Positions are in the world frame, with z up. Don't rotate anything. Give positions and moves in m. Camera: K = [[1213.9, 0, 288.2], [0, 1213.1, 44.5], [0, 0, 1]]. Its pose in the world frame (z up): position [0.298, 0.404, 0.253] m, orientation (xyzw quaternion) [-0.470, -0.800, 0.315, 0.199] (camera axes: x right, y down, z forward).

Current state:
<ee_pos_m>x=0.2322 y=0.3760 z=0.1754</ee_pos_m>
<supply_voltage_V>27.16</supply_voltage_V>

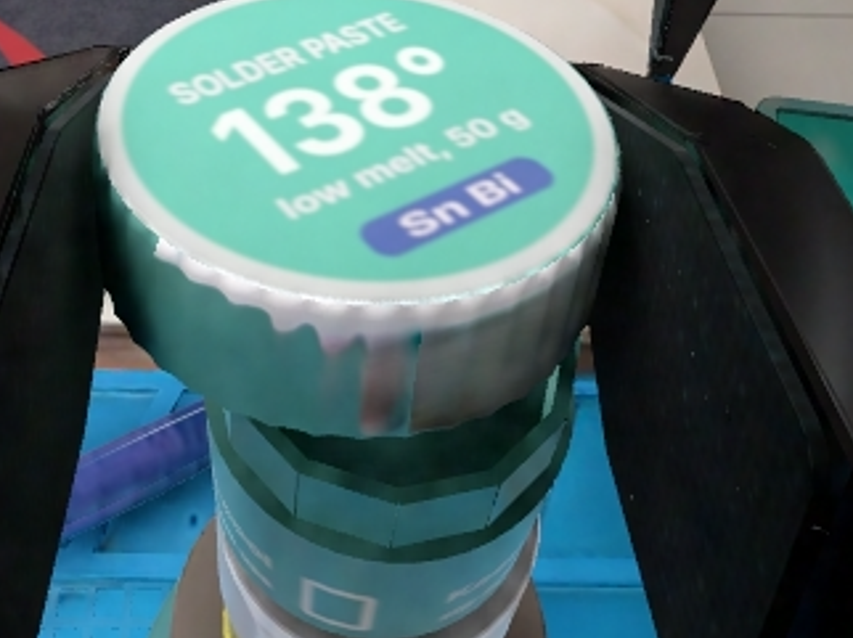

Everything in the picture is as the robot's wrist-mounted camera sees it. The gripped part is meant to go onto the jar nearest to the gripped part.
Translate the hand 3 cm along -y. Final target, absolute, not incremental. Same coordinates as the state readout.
x=0.2322 y=0.3460 z=0.1754
